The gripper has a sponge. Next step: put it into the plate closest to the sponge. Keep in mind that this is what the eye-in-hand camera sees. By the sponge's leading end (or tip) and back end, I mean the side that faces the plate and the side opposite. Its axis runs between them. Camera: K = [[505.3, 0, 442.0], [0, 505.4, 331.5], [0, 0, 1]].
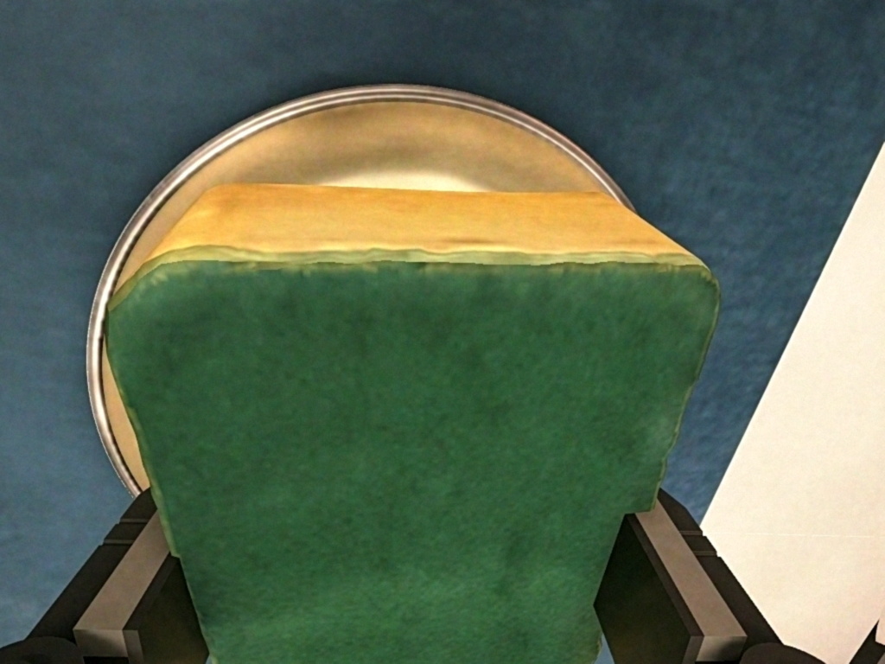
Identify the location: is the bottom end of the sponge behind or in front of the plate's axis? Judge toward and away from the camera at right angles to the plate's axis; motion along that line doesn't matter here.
in front

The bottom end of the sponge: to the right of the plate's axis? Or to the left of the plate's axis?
left

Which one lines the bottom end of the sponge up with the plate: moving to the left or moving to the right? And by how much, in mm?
right, 2 mm

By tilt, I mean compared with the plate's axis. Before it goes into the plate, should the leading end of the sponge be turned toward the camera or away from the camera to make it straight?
away

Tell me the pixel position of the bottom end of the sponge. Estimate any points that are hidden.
[408, 459]

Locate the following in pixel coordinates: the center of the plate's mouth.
[407, 400]

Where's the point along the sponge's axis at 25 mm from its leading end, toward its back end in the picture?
[428, 570]

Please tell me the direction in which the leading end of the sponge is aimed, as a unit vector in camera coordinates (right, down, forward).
[-0.18, -0.49, 0.85]

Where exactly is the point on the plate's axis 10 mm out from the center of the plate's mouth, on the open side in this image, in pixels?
[412, 423]

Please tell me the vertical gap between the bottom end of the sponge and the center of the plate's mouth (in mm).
24 mm

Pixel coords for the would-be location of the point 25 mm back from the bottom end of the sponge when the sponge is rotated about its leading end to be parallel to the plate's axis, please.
[426, 557]

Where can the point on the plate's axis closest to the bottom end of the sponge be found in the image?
[420, 460]

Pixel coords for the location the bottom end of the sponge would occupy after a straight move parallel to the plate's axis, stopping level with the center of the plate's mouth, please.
[397, 399]
